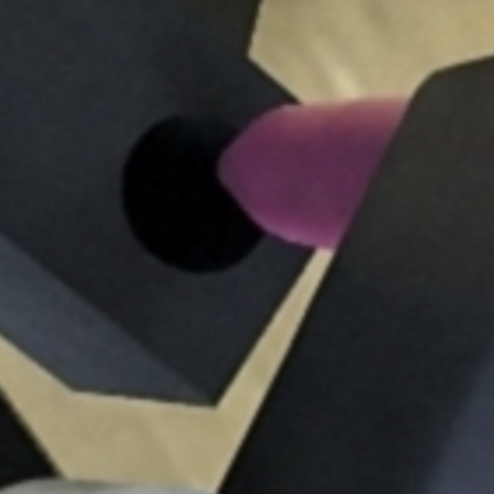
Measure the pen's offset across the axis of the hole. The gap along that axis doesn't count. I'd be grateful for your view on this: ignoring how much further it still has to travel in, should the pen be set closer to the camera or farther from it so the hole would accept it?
closer
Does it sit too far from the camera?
Yes.
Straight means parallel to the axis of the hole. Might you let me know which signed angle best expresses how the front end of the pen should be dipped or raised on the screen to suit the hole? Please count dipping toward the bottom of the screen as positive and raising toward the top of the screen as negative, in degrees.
+3°
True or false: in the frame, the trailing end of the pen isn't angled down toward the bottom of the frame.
False
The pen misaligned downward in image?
No
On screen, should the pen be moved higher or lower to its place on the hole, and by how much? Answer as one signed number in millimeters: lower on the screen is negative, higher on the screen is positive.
-2 mm
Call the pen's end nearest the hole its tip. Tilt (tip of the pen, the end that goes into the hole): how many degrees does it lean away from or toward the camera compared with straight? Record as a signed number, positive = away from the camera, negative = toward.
7°
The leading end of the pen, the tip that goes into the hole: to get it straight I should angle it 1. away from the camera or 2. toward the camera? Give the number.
2
